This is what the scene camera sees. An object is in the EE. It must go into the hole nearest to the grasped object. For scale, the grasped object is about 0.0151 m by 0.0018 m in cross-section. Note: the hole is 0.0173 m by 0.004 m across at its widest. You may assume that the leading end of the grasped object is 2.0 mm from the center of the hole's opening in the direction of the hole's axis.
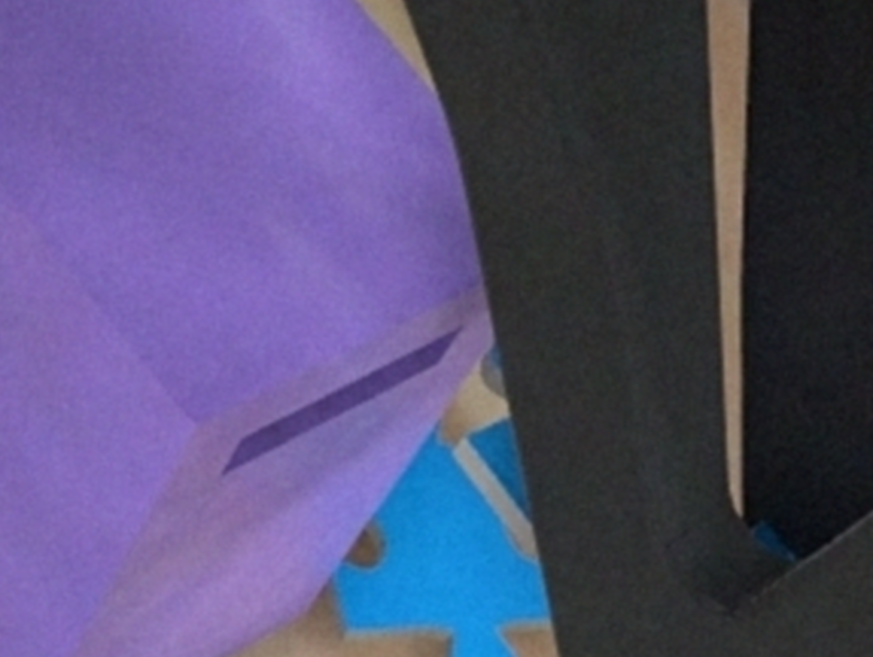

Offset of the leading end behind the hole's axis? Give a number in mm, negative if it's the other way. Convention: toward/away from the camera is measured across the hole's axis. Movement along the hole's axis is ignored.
4
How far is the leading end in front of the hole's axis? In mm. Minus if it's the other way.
-4
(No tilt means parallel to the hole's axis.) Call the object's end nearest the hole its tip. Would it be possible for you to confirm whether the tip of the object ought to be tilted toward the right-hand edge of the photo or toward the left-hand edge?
It ought to be tilted toward the left-hand edge.
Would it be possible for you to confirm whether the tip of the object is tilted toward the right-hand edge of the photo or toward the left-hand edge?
It is tilted toward the right-hand edge.
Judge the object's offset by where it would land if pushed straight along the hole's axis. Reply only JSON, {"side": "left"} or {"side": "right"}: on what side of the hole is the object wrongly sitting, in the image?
{"side": "right"}
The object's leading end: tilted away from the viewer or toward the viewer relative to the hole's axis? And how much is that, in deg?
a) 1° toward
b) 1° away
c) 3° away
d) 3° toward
c
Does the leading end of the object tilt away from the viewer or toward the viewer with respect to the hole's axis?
away
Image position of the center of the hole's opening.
(345, 399)
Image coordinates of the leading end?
(502, 336)
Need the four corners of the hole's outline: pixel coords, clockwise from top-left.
(241, 438), (464, 324), (438, 363), (218, 477)
